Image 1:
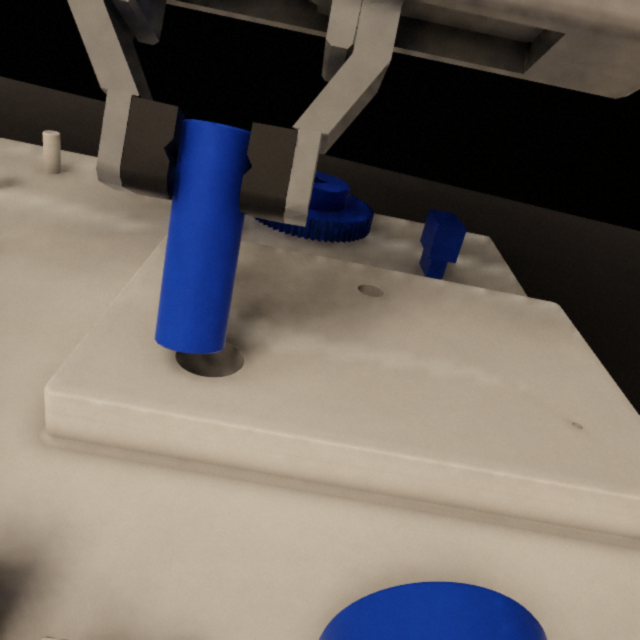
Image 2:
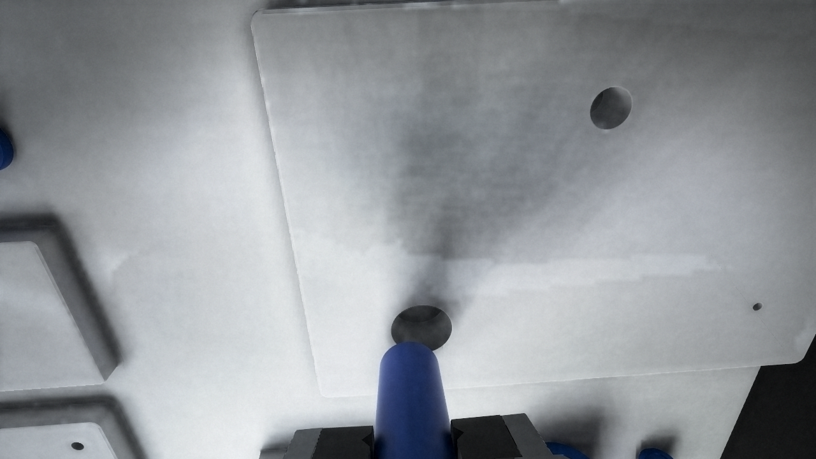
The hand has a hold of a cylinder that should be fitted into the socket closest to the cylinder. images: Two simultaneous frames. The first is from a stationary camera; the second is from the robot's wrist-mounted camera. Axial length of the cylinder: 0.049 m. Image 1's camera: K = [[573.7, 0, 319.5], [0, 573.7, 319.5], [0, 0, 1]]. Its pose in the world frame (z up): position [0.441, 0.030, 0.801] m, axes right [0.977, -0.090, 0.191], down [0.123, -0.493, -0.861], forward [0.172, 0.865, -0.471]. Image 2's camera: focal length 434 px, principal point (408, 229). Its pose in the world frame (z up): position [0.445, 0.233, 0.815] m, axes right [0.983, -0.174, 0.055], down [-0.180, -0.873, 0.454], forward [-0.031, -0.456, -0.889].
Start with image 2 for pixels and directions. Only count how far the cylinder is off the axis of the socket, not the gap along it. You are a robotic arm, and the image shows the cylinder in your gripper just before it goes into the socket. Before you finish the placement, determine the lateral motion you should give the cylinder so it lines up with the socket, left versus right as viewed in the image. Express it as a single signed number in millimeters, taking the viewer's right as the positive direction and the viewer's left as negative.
+4 mm
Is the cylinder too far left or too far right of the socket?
left
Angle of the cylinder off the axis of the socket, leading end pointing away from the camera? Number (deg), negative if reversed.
+17
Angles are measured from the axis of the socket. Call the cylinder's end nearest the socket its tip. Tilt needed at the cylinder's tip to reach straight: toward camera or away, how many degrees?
Toward, 17°
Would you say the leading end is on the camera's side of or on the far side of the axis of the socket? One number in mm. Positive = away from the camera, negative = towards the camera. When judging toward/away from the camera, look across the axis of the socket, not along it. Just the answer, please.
+7
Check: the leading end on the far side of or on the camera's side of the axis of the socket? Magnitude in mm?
7 mm to the far side
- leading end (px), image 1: (189, 344)
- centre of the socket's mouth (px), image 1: (210, 356)
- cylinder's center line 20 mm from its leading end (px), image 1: (201, 259)
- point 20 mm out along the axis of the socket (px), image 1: (219, 286)
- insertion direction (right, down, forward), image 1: [-0.19, 0.86, 0.47]
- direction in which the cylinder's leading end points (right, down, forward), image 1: [-0.18, 0.96, 0.20]
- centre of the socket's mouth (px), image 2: (421, 330)
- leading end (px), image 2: (409, 368)
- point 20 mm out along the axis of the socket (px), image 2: (428, 385)
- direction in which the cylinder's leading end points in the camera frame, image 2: [-0.03, -0.18, 0.98]
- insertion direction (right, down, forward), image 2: [-0.05, -0.45, 0.89]
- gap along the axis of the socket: 7 mm
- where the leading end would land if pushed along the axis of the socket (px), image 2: (407, 350)
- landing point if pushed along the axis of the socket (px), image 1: (187, 369)
